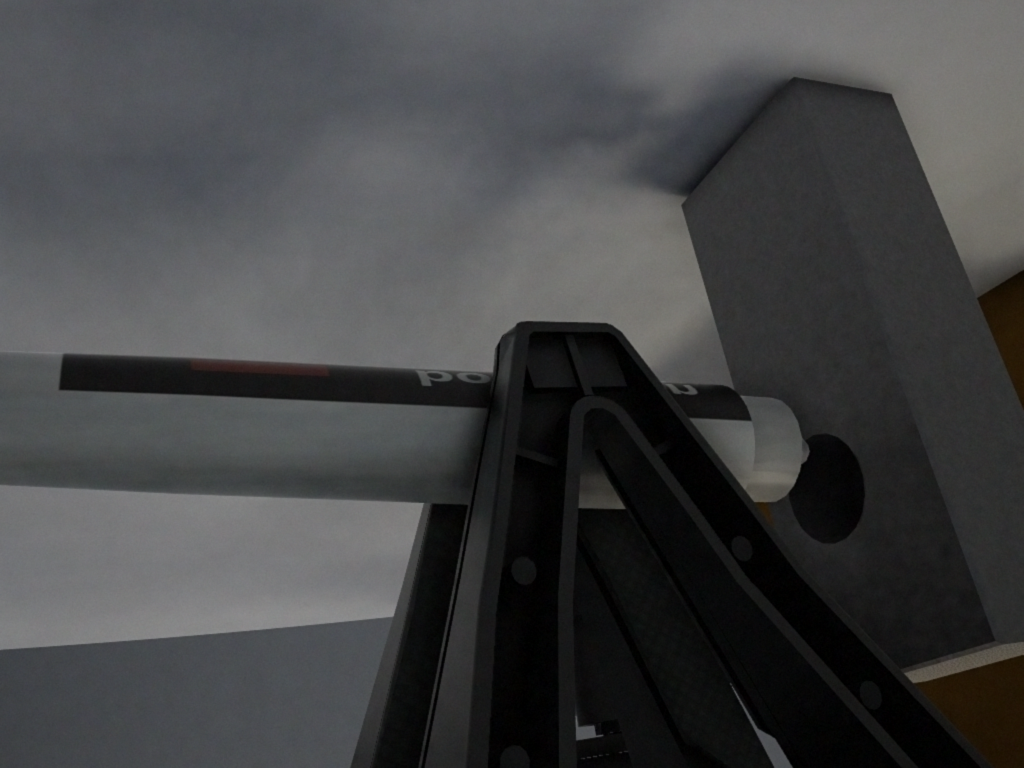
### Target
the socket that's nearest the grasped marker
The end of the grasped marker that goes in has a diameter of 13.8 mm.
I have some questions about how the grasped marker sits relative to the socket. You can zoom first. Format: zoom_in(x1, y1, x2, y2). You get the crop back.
zoom_in(530, 260, 950, 680)
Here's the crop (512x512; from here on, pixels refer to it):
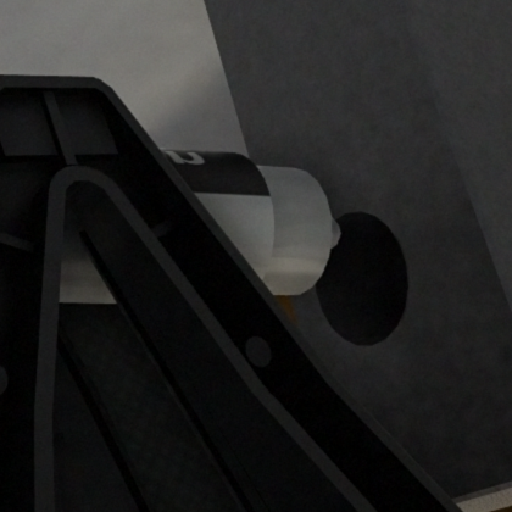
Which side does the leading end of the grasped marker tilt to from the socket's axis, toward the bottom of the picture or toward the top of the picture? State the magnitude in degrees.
down, 2.9°
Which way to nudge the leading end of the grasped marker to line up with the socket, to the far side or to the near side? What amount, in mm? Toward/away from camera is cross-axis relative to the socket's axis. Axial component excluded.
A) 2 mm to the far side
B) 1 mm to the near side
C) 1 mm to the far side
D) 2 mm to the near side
A
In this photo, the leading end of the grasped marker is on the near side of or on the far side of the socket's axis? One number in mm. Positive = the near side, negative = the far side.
2
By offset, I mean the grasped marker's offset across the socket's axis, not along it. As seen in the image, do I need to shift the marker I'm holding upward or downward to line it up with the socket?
downward
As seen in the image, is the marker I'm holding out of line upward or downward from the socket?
upward
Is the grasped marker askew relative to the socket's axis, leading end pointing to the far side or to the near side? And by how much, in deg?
near side, 1.6°
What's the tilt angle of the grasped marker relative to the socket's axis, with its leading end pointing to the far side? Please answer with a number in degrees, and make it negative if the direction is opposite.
-1.6
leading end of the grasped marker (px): x=336, y=233
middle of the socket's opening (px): x=358, y=278
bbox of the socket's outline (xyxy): [314, 211, 407, 345]
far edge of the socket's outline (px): x=314, y=278
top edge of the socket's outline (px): x=354, y=211
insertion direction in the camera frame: [0.91, 0.01, 0.41]
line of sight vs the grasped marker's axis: 51.2°
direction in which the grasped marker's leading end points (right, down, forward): [0.92, 0.06, 0.38]
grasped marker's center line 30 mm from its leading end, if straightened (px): x=101, y=237
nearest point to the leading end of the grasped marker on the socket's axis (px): x=329, y=279
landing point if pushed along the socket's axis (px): x=366, y=232
